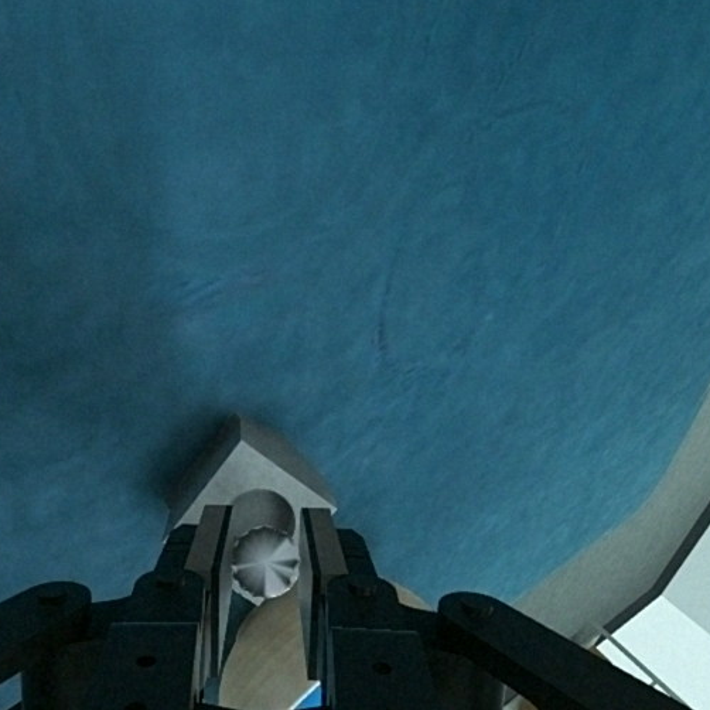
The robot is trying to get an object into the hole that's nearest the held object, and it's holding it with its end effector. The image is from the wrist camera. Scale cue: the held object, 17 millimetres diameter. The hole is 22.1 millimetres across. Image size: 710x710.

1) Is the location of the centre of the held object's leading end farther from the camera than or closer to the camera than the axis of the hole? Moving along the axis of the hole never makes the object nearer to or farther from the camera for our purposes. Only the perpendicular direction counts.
closer
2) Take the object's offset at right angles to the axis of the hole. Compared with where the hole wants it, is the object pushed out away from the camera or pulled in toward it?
Pulled in
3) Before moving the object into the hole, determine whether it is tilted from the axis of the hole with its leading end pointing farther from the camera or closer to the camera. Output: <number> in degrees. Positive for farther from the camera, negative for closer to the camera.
25
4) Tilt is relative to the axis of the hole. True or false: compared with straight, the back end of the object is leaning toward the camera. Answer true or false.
true
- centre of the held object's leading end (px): [266, 561]
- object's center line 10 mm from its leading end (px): [265, 561]
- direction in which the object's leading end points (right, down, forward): [0.00, 0.22, 0.97]
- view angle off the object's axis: 1°
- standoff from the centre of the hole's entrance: 36.0 mm
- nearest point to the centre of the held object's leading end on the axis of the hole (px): [264, 578]
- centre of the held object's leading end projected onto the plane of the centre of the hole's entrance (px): [260, 509]
